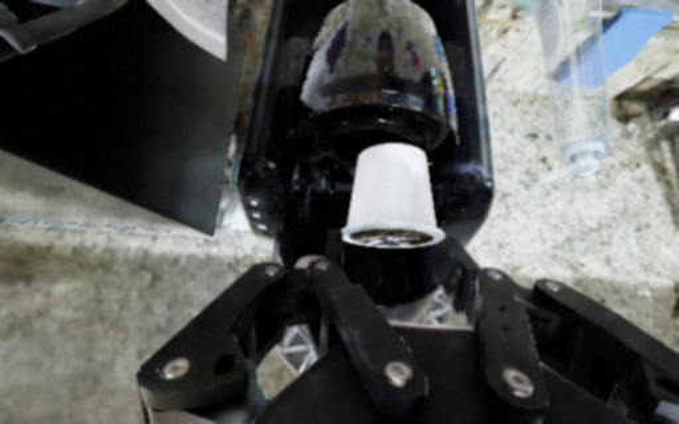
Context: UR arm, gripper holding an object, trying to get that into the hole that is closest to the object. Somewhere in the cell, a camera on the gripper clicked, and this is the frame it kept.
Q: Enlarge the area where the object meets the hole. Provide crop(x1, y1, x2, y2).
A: crop(250, 30, 520, 300)
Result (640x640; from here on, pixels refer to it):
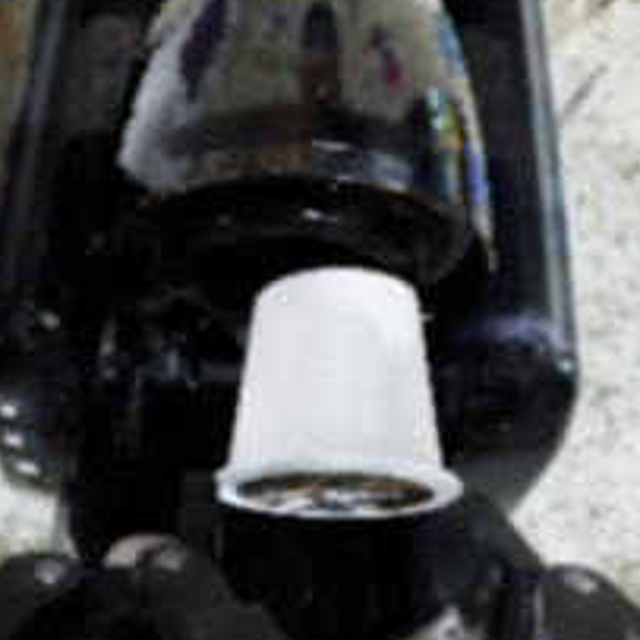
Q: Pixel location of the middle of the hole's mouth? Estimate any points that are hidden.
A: (285, 283)
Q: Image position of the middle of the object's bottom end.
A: (335, 306)
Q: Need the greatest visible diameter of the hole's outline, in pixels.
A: 195 px
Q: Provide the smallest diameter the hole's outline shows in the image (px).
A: 84 px
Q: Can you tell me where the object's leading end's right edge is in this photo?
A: (417, 306)
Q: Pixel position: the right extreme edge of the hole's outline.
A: (385, 284)
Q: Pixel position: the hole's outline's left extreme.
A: (189, 281)
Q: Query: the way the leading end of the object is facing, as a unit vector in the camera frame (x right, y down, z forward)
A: [0.05, -0.96, 0.27]
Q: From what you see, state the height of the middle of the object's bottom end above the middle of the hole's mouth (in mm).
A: 9.9 mm
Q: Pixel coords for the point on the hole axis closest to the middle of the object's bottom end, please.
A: (284, 321)
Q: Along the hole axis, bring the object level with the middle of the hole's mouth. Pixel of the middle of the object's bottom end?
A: (336, 266)
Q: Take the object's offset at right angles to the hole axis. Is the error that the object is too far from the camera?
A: No
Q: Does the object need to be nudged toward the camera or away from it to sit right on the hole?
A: Away from it
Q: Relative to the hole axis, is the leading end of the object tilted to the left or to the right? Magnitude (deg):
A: Left, 1 degree
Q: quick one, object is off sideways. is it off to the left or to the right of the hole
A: to the right
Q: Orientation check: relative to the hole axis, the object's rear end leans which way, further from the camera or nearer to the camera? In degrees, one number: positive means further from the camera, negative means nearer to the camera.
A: -2
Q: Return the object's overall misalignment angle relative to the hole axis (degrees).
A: 2 degrees
